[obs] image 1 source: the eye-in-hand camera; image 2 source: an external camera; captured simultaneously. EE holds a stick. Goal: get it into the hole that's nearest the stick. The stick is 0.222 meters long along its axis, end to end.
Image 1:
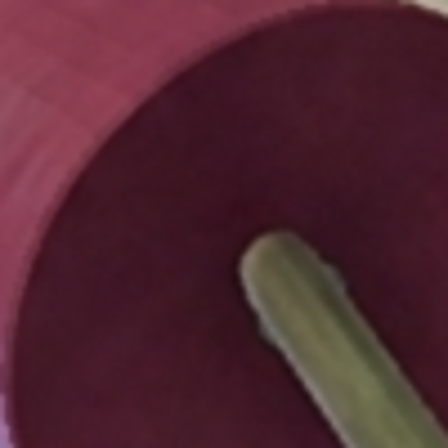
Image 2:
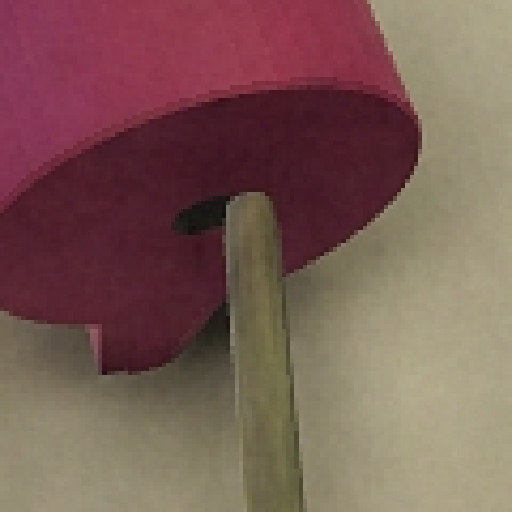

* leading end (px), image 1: (266, 253)
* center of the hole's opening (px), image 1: (301, 305)
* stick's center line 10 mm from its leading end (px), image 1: (323, 336)
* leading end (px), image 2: (249, 198)
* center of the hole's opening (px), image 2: (209, 215)
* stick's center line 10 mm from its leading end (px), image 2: (257, 307)
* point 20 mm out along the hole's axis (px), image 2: (278, 418)
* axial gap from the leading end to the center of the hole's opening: 2 mm
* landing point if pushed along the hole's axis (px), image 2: (240, 175)
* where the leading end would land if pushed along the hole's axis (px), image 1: (251, 242)

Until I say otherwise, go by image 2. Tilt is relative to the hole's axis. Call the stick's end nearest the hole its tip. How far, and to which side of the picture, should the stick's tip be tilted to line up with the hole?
13° to the left

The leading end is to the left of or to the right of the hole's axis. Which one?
right

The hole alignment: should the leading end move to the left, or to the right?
left

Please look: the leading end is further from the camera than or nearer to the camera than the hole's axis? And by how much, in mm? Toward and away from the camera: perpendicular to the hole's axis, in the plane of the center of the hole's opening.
6 mm nearer

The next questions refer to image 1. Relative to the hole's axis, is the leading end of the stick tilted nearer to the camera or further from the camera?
nearer

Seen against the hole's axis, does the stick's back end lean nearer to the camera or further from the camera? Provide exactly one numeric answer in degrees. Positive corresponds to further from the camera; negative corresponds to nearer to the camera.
6
